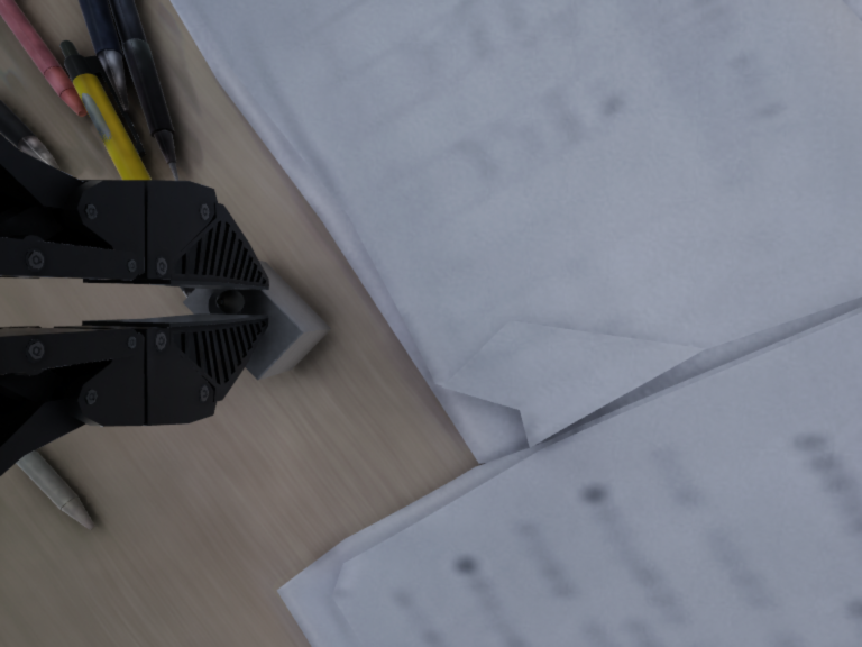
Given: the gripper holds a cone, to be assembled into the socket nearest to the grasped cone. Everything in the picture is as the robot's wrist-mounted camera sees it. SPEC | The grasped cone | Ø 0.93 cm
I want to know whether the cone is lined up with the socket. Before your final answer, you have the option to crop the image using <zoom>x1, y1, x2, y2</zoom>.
<zoom>150, 220, 280, 350</zoom>
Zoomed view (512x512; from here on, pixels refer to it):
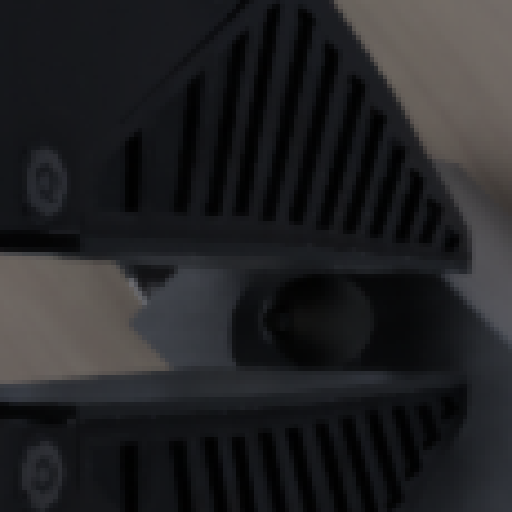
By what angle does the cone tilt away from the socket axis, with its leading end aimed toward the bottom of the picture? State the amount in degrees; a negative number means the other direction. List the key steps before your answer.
Leading end at (323, 320)
20 mm back along its center line: (277, 321)
If it were straight, that would be at (213, 318)
The difference has a component of 2.2 px toward the bottom of the picture
At about 11.28 px/mm, that's 2.2 / 11.28 = 0.2 mm
Its back end leans asin(0.2 / 20) = 1° that way, so its leading end points toward the top of the picture
Final answer: -1
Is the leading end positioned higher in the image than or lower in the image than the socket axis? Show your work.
Leading end at (323, 320), socket at (296, 335)
Gap along the axis ≈ 1.7 mm
Pushed straight in, it lands at (331, 320)
Its miss has a component of 15.6 px toward the top of the picture
Scale that way ≈ 10.09 px/mm
Offset = 15.6 / 10.09 = 1.5 mm
Final answer: Higher
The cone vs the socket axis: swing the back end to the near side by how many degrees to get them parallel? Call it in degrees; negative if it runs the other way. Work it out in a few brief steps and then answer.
If it were straight, the cone would be seen about 27° from end-on
It's seen about 11° from end-on
Its back end leans 27 - 11 = 16° to the near side, so its leading end points to the far side
Final answer: -16
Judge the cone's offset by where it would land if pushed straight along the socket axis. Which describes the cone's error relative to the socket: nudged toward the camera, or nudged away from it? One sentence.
It's nudged toward the camera.
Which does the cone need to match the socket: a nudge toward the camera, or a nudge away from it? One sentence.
It needs a nudge away from the camera.
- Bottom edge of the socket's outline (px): (296, 406)
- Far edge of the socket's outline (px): (229, 334)
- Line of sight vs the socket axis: 27°
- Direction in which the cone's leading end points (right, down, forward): [-0.17, -0.04, 0.98]
